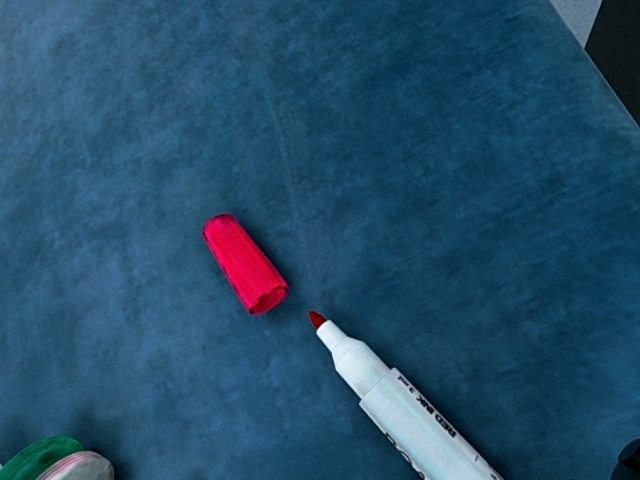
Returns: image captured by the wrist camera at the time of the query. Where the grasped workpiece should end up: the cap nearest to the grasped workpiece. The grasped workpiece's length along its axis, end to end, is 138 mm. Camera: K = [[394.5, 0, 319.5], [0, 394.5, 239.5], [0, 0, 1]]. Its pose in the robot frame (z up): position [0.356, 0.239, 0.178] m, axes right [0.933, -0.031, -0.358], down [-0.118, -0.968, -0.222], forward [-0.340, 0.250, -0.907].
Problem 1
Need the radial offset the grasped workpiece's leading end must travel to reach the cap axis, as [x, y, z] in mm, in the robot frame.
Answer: [-7.9, -5.9, -1.2]
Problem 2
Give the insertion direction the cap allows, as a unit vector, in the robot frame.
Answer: [-0.60, 0.80, 0.00]
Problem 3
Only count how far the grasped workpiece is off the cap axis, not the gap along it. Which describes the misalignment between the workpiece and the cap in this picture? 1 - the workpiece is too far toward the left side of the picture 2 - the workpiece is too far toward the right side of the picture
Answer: 2
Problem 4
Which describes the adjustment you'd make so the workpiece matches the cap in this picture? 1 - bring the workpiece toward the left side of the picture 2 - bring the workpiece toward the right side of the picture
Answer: 1
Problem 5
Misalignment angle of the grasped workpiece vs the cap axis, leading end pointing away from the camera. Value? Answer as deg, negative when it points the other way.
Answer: 3
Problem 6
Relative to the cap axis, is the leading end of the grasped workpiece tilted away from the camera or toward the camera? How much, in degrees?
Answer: Away, 3°
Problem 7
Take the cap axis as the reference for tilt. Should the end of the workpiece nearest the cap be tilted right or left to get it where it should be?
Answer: right
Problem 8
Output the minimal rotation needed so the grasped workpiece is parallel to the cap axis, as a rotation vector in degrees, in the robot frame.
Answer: [1, 1, -6]
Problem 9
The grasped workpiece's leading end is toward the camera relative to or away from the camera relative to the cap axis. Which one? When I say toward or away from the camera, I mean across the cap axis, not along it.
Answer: Toward
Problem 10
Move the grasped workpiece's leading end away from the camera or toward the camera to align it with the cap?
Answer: Away
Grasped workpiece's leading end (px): (309, 312)
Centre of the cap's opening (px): (269, 300)
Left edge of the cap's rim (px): (254, 311)
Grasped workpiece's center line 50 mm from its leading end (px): (422, 434)
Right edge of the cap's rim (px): (284, 289)
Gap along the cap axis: 13.7 mm
